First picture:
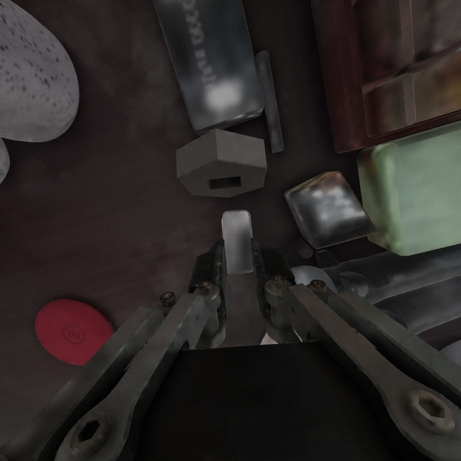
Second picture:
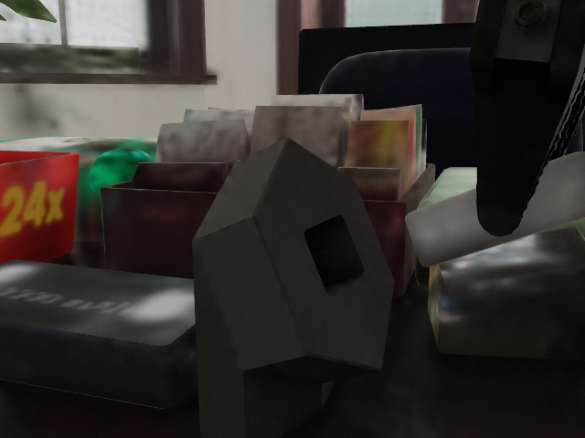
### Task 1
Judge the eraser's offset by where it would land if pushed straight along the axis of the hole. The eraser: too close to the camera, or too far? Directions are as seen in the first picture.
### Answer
Too far
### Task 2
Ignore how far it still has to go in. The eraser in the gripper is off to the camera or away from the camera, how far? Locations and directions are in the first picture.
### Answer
Away from the camera, 4 mm.
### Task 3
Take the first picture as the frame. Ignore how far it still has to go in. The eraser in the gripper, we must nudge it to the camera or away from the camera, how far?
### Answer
To the camera, 4 mm.
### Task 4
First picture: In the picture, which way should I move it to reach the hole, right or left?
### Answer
left
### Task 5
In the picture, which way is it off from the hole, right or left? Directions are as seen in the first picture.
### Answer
right
